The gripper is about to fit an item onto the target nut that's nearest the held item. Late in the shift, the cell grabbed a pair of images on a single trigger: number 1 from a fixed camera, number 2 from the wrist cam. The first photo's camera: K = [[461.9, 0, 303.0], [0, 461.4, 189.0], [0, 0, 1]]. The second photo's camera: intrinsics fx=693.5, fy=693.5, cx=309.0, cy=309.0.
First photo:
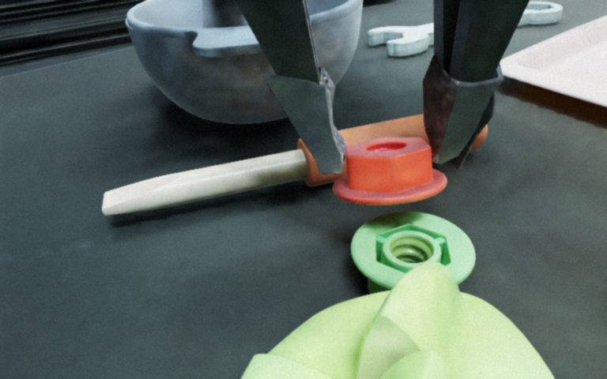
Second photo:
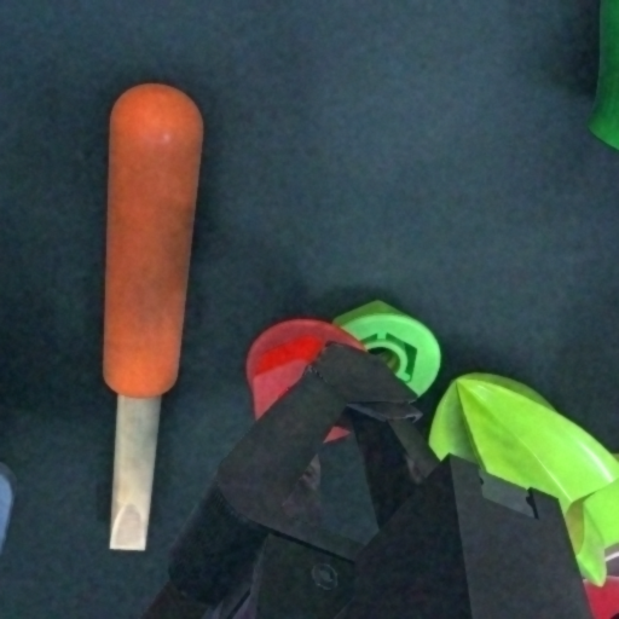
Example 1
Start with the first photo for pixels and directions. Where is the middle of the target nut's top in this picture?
(411, 245)
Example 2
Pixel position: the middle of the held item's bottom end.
(388, 187)
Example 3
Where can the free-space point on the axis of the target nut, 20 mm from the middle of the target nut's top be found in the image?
(415, 186)
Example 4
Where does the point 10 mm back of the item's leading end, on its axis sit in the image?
(386, 155)
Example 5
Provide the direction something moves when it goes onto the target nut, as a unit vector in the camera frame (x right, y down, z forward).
[0.07, 0.84, 0.54]
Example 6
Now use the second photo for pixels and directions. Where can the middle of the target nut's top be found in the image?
(378, 367)
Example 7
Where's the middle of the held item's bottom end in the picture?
(312, 375)
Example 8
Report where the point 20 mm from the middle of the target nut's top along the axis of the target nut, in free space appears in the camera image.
(389, 419)
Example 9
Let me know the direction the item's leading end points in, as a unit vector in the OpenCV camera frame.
[0.21, -0.50, 0.84]
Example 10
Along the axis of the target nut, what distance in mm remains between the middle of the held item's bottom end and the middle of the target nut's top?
7.9 mm
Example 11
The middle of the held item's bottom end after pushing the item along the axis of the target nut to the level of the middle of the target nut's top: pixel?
(310, 355)
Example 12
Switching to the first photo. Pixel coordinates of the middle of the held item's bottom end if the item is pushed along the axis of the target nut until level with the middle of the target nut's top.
(388, 208)
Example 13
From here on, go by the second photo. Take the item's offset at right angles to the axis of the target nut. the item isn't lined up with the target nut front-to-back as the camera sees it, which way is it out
forward, toward the camera
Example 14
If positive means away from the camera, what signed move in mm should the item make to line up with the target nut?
+7.8 mm
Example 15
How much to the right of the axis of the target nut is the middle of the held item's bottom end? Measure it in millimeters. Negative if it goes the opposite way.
-17.5
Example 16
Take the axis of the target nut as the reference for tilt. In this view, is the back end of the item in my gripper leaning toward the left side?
Yes
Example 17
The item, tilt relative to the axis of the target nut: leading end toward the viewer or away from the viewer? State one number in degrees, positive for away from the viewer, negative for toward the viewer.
+7
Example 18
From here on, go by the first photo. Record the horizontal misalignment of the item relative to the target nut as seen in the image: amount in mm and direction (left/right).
7.5 mm left
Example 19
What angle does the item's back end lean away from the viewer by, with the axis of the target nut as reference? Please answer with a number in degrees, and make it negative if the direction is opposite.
+15
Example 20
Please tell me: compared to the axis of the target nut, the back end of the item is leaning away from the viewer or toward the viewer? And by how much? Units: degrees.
15° away
